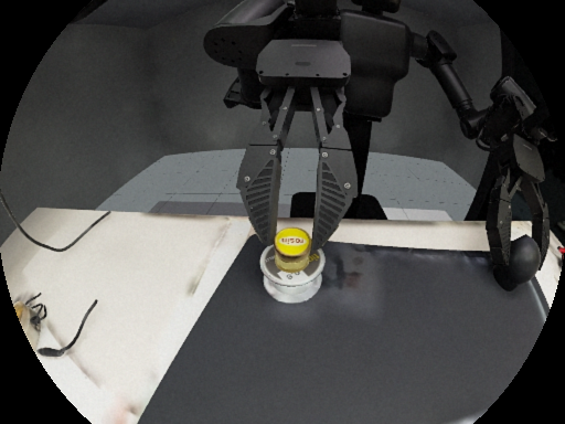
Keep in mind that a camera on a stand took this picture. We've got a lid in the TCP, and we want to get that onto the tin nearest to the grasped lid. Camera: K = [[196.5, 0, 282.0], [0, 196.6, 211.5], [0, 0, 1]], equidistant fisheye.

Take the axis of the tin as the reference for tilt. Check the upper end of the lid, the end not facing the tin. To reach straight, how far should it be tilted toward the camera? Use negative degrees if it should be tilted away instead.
-10.6°
